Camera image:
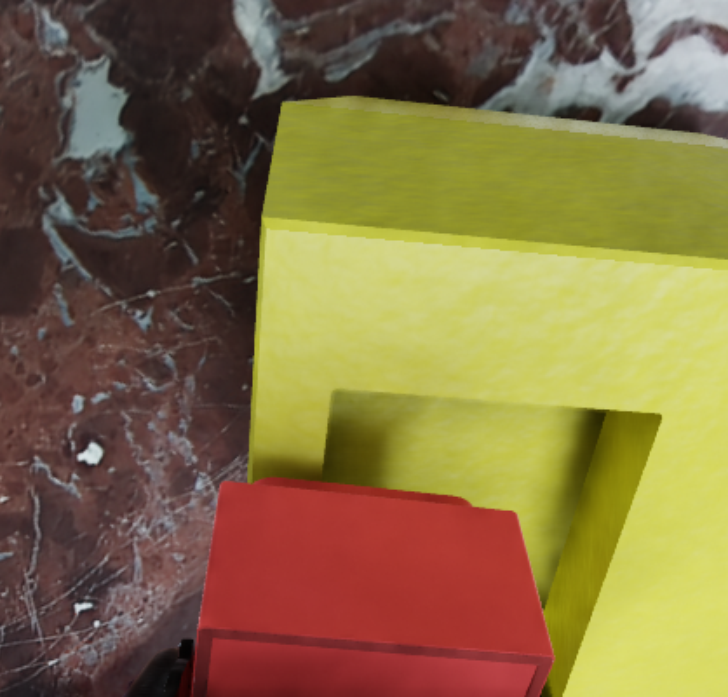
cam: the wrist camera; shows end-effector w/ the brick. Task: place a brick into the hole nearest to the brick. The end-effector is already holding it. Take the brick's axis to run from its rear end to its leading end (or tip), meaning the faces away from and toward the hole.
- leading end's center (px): [337, 613]
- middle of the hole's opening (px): [459, 574]
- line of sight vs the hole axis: 47 degrees
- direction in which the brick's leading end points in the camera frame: [-0.03, -0.54, 0.84]
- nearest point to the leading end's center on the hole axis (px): [461, 586]
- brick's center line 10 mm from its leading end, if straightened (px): [337, 681]
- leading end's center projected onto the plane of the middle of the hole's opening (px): [337, 600]
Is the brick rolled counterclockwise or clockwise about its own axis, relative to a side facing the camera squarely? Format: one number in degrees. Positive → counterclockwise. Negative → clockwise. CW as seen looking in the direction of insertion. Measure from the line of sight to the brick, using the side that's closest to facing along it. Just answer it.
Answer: -9
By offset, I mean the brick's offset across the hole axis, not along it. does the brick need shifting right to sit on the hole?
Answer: yes
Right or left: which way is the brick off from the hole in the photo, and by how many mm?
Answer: Left, 15.4 mm
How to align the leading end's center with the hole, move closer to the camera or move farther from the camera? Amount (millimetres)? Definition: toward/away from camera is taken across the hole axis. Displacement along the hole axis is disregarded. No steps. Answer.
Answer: closer, 3.1 mm
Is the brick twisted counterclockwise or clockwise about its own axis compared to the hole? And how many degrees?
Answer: clockwise, 3 degrees
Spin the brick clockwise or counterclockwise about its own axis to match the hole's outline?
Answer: counterclockwise
